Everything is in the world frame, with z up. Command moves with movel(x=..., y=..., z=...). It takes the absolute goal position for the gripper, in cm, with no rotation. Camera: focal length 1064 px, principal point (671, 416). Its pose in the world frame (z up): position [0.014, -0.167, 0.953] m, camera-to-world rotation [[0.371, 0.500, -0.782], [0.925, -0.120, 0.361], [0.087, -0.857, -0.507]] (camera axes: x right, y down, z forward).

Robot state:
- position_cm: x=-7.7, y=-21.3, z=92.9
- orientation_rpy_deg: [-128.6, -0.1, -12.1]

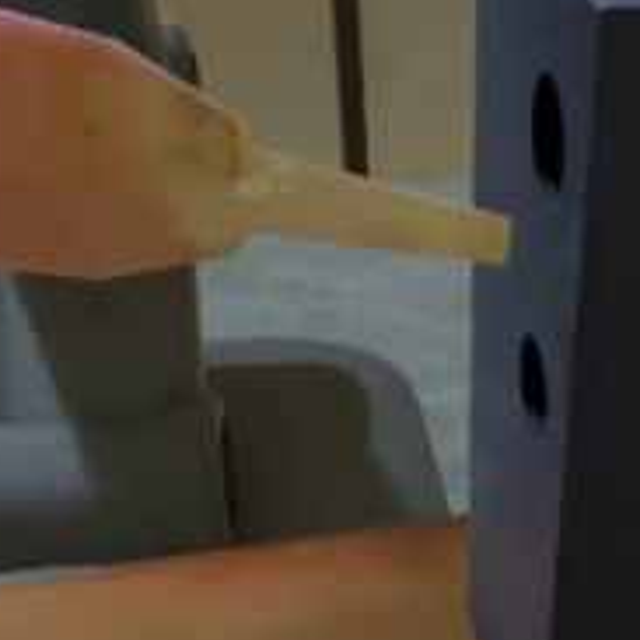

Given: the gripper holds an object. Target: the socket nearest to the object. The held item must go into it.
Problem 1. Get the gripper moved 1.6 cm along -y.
movel(x=-7.7, y=-22.9, z=92.9)
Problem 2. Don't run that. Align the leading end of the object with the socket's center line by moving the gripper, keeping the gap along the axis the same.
movel(x=-7.8, y=-21.3, z=93.6)
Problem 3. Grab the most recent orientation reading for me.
[-128.6, -0.1, -12.1]
